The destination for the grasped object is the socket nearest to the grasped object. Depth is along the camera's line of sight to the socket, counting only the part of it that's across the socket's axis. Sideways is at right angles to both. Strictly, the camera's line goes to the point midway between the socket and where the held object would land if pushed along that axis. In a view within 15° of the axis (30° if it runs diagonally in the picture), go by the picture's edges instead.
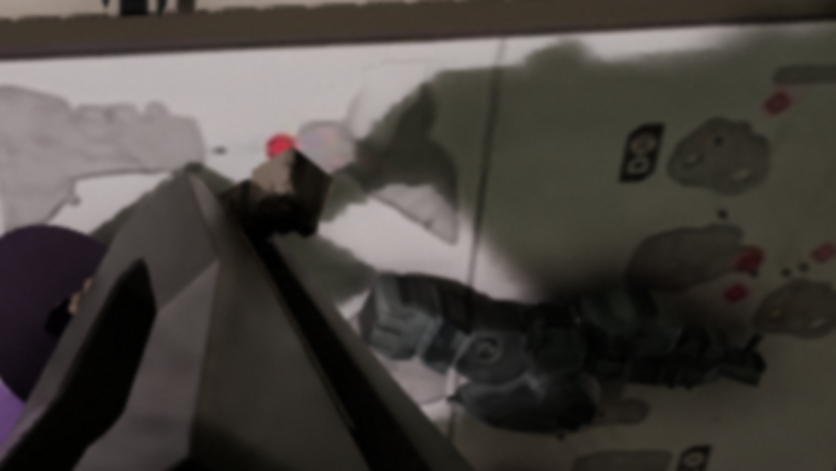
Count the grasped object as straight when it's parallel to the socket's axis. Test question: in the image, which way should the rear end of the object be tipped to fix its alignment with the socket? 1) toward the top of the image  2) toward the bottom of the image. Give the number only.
1
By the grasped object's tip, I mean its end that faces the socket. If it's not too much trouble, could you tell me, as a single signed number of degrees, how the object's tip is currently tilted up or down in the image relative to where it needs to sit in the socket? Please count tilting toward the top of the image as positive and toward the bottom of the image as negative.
+5.9°
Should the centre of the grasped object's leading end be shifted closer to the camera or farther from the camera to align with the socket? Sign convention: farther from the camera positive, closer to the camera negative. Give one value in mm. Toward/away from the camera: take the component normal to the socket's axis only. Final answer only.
-3
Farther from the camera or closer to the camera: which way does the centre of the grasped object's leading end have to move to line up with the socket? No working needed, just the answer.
closer
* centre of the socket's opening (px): (71, 322)
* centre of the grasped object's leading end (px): (91, 305)
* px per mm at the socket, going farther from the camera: 5.4
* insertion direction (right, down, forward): [-0.54, 0.43, 0.72]
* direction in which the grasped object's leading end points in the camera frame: [-0.60, 0.35, 0.73]
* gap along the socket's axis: 2 mm
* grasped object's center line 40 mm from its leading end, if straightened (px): (261, 167)
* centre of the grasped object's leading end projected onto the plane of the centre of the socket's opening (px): (82, 312)
